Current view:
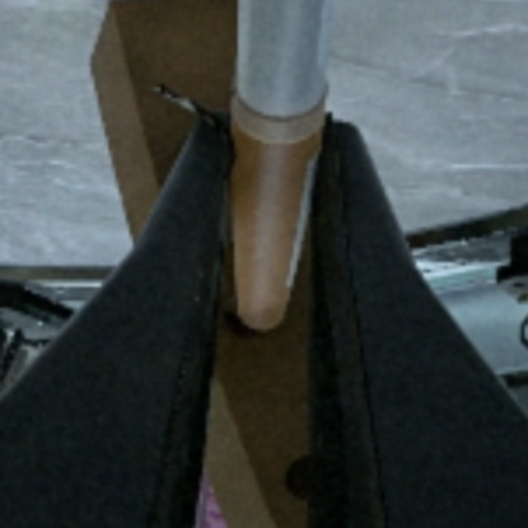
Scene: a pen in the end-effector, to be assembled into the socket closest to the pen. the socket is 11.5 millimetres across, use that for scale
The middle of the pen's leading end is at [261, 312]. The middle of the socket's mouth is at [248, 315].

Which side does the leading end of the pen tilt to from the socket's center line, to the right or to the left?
Right
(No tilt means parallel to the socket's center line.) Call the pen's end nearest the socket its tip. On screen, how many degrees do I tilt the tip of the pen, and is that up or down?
9.1°, up
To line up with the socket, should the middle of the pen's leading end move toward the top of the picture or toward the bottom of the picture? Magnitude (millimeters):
Up, 0.8 mm
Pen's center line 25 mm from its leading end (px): [265, 268]
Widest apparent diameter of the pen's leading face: 45 px
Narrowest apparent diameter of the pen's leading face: 38 px
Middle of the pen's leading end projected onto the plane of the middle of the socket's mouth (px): [247, 318]
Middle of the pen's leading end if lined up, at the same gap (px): [262, 309]
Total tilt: 20.6 deg
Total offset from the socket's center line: 0.8 mm
